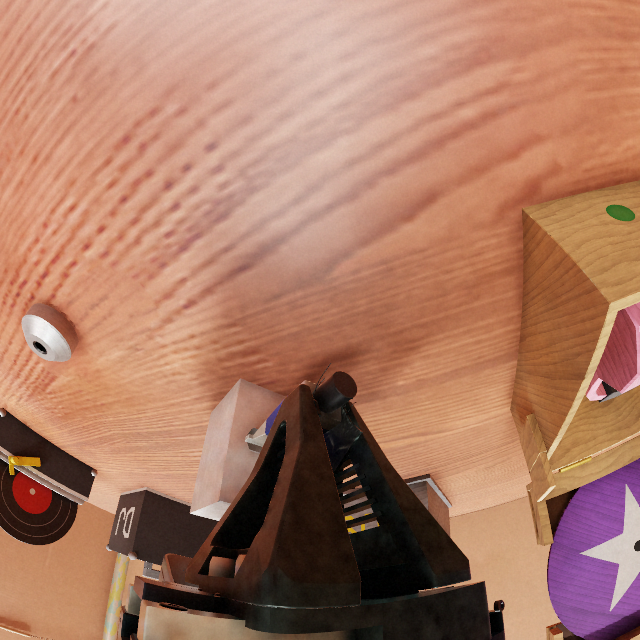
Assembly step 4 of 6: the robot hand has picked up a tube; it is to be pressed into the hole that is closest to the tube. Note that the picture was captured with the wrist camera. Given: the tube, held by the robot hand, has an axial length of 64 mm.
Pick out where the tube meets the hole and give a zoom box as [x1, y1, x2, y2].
[170, 320, 380, 530]
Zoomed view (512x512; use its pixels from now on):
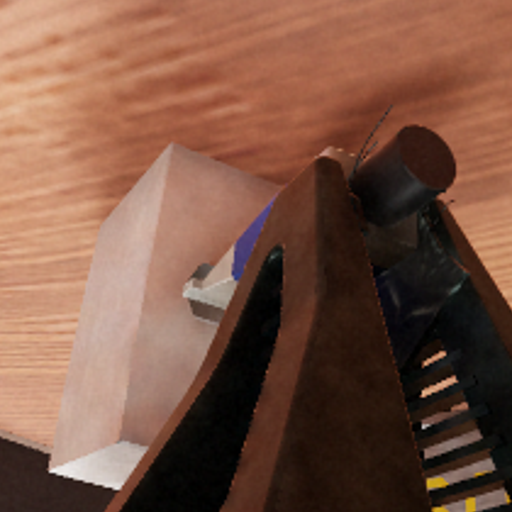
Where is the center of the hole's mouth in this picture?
(237, 302)
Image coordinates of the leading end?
(232, 306)
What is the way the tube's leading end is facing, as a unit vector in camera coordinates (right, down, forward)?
[-0.56, 0.61, 0.56]
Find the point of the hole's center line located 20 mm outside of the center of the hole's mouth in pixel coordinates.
(285, 268)
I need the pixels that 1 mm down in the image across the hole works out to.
4.9
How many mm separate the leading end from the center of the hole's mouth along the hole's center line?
1.9 mm
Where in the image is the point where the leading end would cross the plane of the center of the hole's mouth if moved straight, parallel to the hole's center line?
(228, 309)
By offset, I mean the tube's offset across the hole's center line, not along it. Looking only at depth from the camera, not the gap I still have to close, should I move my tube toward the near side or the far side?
Toward the far side.
